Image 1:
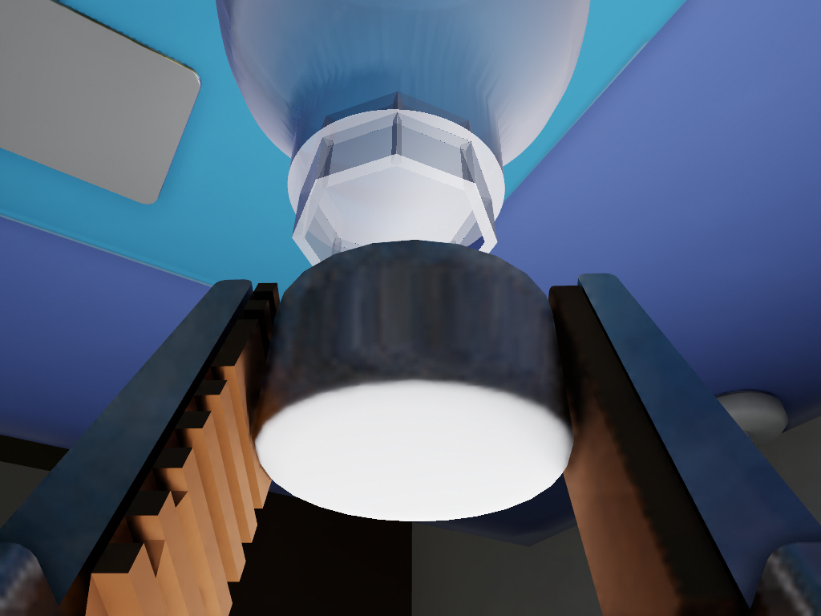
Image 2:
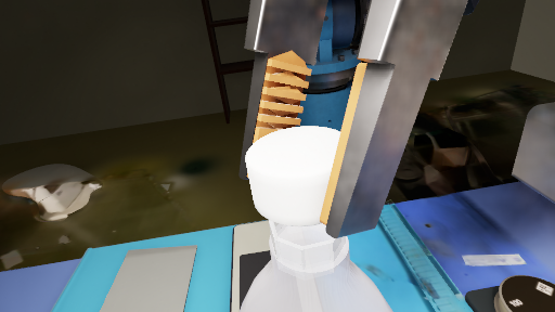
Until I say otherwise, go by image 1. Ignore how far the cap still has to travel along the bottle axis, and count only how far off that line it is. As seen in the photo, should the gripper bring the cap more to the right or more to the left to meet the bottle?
It should bring it more to the left.

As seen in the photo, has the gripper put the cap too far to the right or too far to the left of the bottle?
It has put it too far to the right.

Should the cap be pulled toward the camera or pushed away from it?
pulled

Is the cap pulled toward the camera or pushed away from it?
pushed
